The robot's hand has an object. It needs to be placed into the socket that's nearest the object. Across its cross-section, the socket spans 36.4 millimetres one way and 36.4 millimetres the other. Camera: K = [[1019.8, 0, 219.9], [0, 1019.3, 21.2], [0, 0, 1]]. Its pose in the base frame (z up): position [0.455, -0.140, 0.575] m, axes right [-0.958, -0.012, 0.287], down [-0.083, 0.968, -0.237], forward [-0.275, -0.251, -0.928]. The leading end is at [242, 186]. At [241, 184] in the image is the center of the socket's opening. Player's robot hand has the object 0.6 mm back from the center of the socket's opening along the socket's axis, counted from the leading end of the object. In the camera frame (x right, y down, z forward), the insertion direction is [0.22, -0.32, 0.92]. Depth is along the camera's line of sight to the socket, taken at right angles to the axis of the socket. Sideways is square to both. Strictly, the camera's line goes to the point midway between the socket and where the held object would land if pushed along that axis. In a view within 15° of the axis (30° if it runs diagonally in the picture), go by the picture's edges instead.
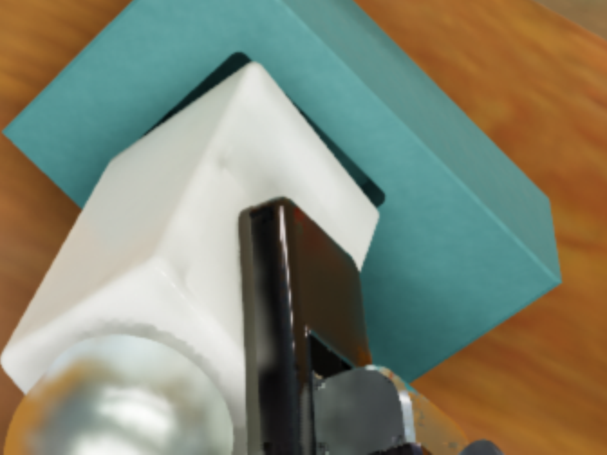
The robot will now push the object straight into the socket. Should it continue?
No. Roll the object 7 degrees counterclockwise, as seen from its tail end. Then push it straight in.

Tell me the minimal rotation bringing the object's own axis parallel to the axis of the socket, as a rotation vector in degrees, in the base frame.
[-1, 0, 1]

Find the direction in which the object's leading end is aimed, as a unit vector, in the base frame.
[-0.45, -0.53, -0.72]

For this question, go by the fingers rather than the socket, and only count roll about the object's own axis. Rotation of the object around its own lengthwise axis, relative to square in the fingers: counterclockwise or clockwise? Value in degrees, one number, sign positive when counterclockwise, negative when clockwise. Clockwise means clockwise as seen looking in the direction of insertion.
8

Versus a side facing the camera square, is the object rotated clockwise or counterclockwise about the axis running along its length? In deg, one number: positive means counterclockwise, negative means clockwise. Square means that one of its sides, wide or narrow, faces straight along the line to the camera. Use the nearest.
-29

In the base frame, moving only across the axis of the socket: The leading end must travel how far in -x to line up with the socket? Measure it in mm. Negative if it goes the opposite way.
-0.2

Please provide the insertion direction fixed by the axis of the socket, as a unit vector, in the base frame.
[-0.44, -0.55, -0.71]

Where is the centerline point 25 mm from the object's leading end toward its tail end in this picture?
[207, 261]

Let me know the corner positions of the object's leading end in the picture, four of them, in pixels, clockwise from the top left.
[108, 159], [257, 55], [383, 214], [228, 305]

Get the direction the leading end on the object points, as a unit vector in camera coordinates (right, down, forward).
[0.23, -0.31, 0.92]

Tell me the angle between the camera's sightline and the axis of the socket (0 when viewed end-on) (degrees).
31

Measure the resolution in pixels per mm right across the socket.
5.7

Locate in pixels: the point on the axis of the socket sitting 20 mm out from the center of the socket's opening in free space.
[215, 244]

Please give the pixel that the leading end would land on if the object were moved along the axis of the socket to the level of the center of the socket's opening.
[242, 185]

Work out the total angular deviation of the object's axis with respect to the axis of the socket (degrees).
1
